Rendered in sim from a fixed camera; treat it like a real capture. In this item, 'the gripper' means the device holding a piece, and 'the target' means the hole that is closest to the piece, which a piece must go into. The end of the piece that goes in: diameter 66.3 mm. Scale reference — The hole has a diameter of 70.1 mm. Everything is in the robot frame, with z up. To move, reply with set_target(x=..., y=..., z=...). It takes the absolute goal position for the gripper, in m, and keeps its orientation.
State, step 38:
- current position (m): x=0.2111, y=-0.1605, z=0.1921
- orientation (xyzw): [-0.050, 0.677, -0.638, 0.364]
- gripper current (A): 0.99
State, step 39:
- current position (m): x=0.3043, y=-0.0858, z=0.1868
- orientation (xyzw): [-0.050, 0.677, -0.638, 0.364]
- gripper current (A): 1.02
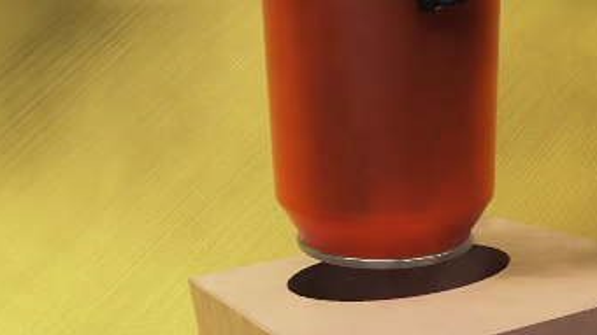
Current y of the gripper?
-0.0858 m
